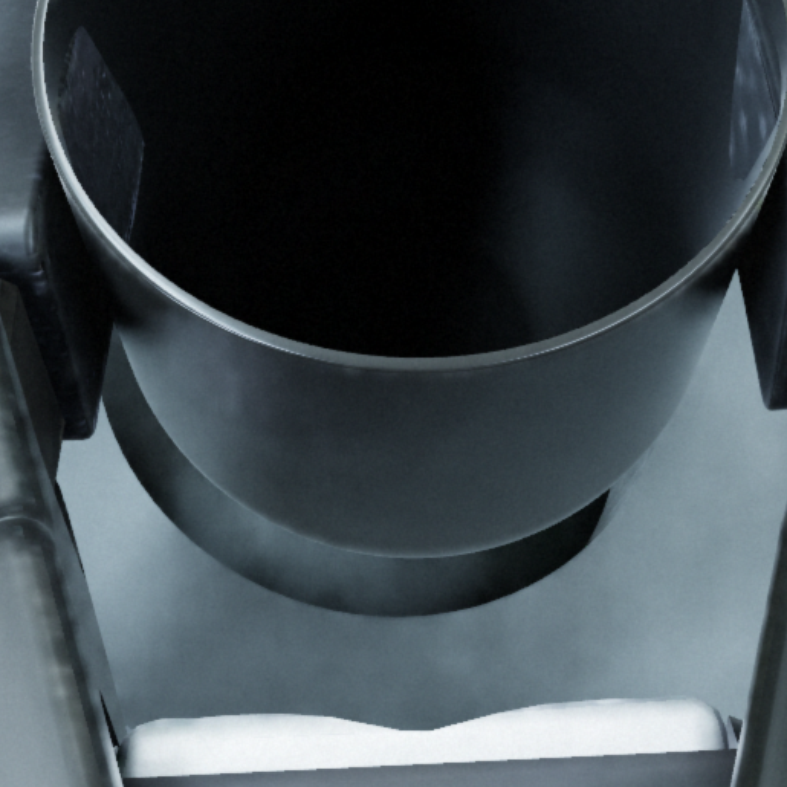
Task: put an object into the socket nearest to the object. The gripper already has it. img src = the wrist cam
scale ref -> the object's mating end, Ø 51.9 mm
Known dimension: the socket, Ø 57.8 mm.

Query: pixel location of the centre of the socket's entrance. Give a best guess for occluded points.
(388, 327)

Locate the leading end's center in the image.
(413, 347)

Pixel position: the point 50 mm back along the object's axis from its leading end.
(417, 46)

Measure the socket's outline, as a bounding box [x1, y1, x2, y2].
[93, 82, 667, 616]

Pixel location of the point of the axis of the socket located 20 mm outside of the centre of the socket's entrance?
(419, 238)

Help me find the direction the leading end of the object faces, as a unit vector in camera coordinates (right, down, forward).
[-0.02, 0.50, 0.86]

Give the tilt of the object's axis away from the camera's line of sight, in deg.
25°

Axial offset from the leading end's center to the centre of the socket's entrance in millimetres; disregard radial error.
4.3 mm

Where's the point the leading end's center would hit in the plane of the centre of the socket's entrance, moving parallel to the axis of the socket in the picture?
(407, 364)

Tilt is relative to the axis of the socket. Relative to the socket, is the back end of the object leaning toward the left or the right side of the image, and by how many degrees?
Toward the left side, 8 degrees

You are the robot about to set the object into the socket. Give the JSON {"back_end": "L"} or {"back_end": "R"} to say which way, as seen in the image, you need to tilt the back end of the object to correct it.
{"back_end": "R"}

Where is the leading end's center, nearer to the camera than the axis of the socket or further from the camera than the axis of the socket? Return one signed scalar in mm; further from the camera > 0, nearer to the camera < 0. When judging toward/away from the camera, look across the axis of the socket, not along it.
-3.0

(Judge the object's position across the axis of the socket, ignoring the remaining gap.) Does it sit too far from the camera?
No.

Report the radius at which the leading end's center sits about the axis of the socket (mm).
4.3 mm
